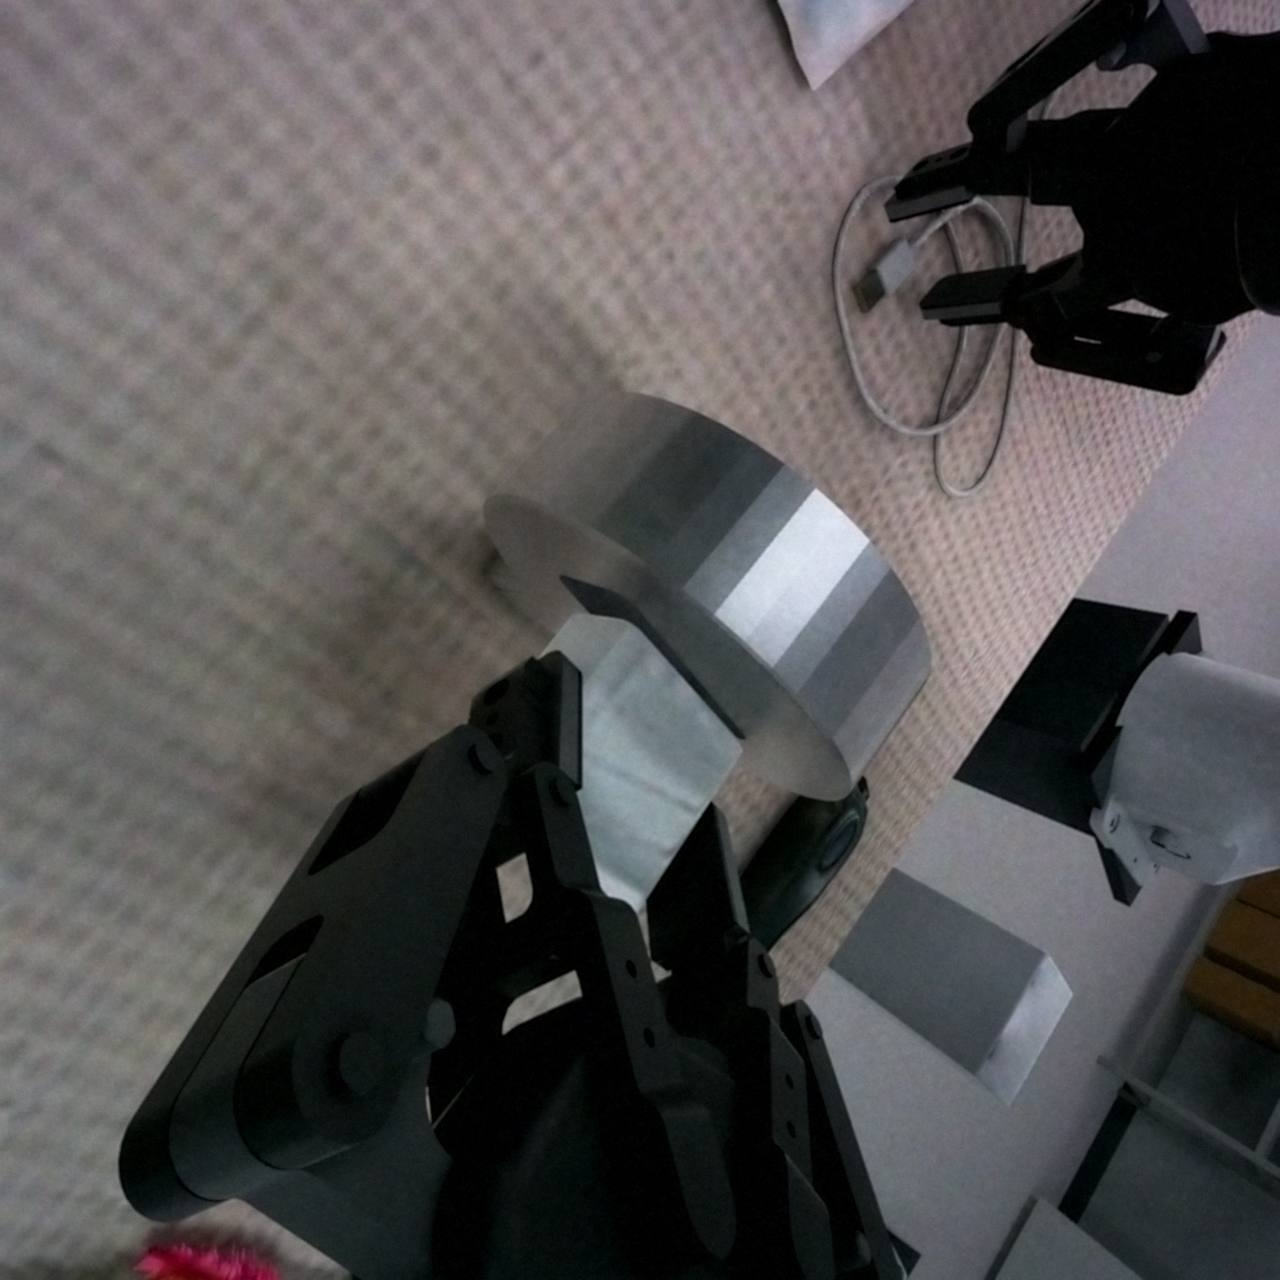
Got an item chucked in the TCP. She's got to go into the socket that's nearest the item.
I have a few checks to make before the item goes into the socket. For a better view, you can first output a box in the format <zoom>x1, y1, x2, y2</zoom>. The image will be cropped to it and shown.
<zoom>490, 490, 850, 850</zoom>
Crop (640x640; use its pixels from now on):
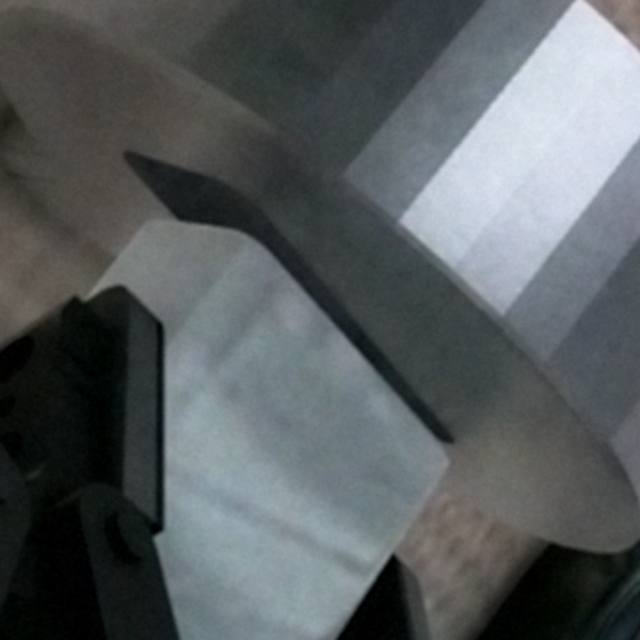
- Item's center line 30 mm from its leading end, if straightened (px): (168, 508)
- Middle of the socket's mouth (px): (291, 301)
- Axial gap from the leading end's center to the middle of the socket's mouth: 0.0025 m
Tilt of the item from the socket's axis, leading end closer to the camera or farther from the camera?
Farther
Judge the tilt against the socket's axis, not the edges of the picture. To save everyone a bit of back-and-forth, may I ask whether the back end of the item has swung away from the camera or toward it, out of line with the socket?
Toward
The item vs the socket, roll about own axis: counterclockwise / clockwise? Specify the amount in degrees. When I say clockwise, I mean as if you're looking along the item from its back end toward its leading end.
Counterclockwise, 4 degrees
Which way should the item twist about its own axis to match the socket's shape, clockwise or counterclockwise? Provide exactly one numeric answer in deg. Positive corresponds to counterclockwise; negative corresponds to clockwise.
-4
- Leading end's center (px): (304, 340)
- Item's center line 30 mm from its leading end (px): (179, 513)
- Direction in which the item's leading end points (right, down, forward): [0.57, -0.76, 0.32]
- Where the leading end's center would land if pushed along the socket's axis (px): (315, 326)
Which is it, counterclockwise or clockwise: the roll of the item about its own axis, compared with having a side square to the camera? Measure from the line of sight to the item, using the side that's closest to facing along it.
Clockwise
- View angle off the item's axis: 73 degrees
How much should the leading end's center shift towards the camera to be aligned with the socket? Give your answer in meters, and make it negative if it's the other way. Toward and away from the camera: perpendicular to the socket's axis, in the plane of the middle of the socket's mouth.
0.0027
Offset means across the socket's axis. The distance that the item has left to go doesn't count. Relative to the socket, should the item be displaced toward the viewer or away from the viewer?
Toward the viewer
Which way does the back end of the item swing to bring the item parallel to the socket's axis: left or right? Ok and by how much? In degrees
Left, 3 degrees
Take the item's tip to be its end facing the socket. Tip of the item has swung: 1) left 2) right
1
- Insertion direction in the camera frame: [0.62, -0.75, 0.23]
